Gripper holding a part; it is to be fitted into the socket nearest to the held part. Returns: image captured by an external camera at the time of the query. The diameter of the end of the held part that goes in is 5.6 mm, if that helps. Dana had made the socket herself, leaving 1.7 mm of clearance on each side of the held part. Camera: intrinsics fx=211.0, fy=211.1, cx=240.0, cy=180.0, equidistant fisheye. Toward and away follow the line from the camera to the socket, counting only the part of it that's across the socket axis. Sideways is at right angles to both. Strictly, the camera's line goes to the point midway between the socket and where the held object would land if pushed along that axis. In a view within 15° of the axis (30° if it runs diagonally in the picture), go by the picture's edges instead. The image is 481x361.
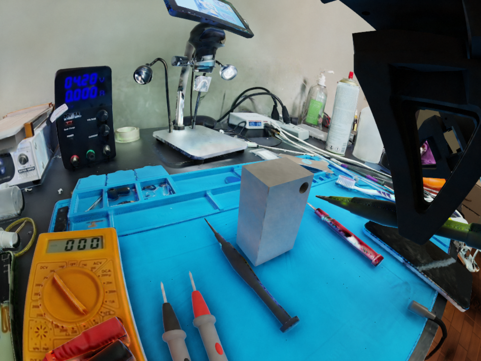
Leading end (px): x=316, y=196
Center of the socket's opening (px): x=303, y=187
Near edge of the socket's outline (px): x=301, y=185
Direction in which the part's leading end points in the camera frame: [-0.52, -0.14, 0.85]
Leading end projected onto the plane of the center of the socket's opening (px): x=303, y=187
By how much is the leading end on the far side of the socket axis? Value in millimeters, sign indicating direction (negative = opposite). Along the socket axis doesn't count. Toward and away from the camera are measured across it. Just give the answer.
-0.5
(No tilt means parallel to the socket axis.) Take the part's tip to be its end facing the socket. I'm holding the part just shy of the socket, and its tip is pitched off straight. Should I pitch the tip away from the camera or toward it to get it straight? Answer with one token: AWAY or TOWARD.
TOWARD
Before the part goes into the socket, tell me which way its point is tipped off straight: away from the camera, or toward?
Away
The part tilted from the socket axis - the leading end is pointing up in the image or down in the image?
Down
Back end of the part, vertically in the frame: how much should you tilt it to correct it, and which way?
17°, down
